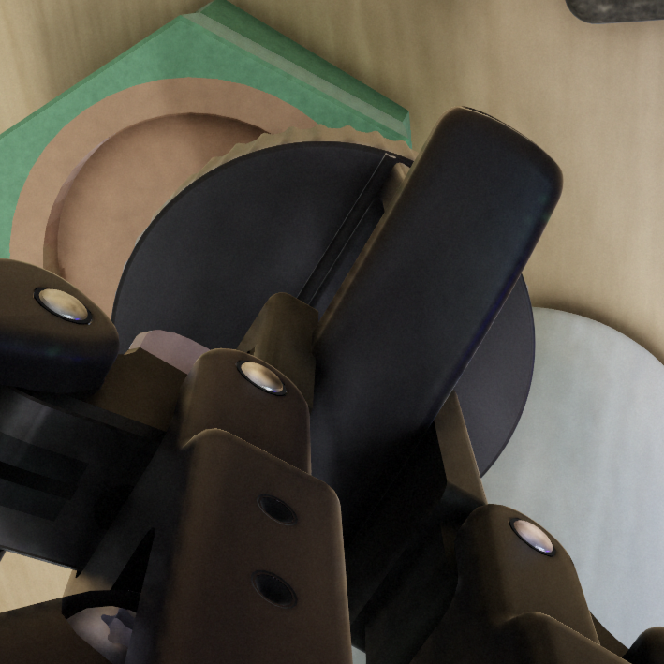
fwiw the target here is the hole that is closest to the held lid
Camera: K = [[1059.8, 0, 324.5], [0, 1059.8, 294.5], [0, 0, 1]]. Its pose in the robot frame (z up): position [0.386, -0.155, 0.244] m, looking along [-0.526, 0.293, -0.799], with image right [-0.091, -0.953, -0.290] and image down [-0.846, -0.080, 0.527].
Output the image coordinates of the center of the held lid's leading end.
(323, 315)

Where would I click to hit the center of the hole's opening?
(197, 269)

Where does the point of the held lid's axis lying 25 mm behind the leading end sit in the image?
(321, 363)

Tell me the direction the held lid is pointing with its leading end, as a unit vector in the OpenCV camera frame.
[0.01, -0.28, 0.96]

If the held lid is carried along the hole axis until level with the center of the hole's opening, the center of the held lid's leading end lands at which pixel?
(328, 250)

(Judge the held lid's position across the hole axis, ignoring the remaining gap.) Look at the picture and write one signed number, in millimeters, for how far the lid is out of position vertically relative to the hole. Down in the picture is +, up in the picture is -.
-4.7 mm

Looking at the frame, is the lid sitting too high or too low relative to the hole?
Too high

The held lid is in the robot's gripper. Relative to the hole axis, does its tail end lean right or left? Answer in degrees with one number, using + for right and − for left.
1

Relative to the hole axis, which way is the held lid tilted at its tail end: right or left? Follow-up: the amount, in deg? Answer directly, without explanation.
1 degree right

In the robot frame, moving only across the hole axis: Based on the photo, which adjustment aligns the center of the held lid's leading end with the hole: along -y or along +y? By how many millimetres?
28.5 mm +y

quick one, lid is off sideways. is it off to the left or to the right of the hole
to the right

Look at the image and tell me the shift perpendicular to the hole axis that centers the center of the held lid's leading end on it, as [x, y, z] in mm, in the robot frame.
[-1.9, 28.5, 9.4]

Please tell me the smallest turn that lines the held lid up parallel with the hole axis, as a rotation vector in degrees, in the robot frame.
[0, 0, 0]

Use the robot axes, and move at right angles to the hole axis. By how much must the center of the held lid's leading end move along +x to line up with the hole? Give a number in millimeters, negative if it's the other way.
-1.9
